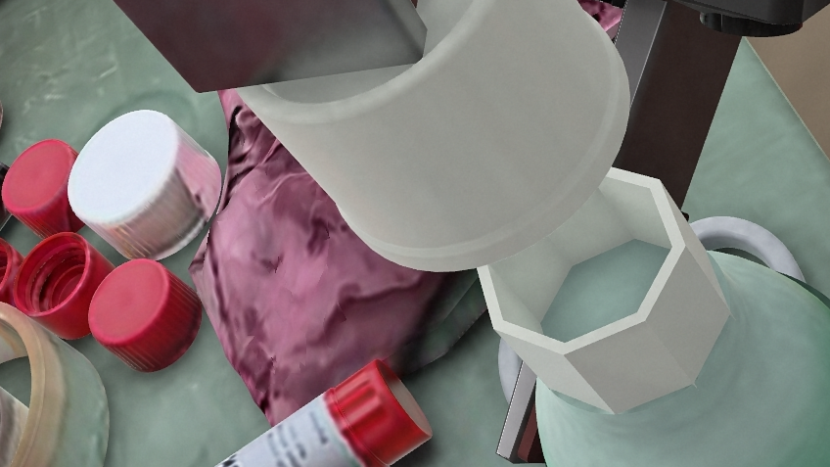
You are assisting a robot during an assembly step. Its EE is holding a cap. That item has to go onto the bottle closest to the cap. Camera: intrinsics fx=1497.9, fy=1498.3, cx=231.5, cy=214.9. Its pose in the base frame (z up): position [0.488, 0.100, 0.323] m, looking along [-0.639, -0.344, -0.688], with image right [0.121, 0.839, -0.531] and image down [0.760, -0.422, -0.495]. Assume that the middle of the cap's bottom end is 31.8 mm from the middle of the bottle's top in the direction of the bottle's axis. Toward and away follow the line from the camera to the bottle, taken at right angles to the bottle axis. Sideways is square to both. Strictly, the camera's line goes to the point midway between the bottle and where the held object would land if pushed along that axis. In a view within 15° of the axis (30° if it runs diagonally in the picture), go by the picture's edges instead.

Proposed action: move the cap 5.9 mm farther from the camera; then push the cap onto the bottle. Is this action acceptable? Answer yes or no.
Yes. It's already straight, so go ahead.
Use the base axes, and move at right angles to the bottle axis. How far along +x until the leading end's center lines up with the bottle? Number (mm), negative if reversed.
-5.7
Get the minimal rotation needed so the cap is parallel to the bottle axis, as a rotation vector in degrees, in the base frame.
[0, 1, 0]
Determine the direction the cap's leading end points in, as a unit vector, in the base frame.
[0.03, 0.01, -1.00]
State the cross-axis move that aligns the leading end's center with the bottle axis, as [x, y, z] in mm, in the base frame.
[-5.7, -1.3, 0.0]
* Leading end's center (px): (484, 142)
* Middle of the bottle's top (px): (575, 254)
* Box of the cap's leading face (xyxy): [347, 15, 634, 278]
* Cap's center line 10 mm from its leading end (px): (439, 85)
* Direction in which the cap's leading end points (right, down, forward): [0.54, 0.51, 0.67]
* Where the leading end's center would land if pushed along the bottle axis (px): (599, 288)
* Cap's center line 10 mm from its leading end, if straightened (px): (440, 86)
